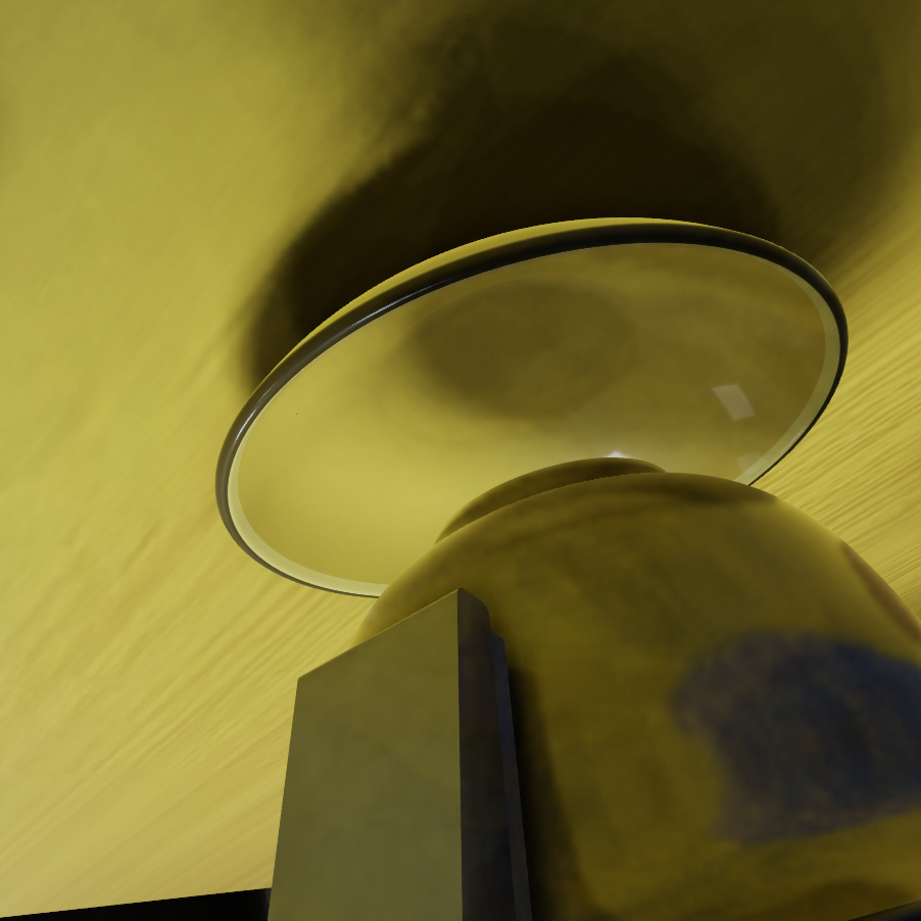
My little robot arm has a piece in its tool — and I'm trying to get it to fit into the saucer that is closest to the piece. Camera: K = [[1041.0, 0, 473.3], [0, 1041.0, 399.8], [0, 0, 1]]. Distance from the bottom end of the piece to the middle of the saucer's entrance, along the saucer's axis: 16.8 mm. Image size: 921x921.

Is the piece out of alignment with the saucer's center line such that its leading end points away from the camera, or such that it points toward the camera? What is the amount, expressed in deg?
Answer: 0 degrees
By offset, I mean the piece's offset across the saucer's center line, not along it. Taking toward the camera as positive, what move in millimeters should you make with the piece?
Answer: -12.2 mm
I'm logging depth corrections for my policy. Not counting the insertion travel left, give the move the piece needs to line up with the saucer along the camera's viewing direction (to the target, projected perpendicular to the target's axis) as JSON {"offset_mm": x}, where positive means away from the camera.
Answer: {"offset_mm": 12.2}
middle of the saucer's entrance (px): [542, 457]
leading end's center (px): [553, 525]
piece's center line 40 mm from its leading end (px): [655, 843]
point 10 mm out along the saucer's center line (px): [560, 515]
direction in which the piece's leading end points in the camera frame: [-0.24, -0.81, 0.53]
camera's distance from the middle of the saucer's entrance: 15.6 cm
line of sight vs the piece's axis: 66 degrees
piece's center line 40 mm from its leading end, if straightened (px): [652, 843]
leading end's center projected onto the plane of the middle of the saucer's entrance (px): [520, 420]
